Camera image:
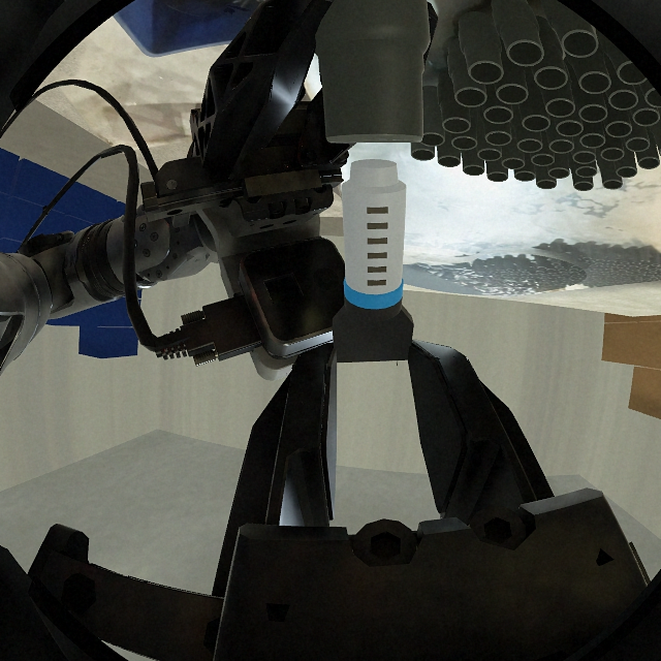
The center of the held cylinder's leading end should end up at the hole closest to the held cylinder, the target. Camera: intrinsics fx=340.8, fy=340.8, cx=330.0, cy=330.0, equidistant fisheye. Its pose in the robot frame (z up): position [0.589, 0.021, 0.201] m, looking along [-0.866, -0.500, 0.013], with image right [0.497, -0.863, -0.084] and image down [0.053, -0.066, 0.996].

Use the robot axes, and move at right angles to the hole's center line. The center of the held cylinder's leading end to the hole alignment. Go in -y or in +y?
-y
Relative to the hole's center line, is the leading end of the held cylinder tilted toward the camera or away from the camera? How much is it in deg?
toward, 10 degrees
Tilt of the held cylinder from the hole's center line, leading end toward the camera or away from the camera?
toward
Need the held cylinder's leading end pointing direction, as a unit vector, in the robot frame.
[0.48, 0.42, -0.77]
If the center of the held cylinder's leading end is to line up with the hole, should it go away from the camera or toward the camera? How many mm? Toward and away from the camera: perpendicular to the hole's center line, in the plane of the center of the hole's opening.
Unclear from this view: somewhere between 9.0 mm toward and 21.0 mm away. I'd look again from closer, or from another side.
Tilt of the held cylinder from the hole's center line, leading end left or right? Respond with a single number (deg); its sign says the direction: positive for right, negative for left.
1
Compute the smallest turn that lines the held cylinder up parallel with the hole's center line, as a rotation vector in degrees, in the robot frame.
[-5, 8, 1]
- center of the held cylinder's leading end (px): [373, 163]
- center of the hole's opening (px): [374, 140]
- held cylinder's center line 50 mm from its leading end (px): [372, 337]
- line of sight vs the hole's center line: 88 degrees
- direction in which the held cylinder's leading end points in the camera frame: [-0.06, -0.77, -0.64]
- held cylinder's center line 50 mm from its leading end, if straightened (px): [375, 356]
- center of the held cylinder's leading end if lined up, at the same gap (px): [375, 163]
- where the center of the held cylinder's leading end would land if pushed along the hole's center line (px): [372, 140]
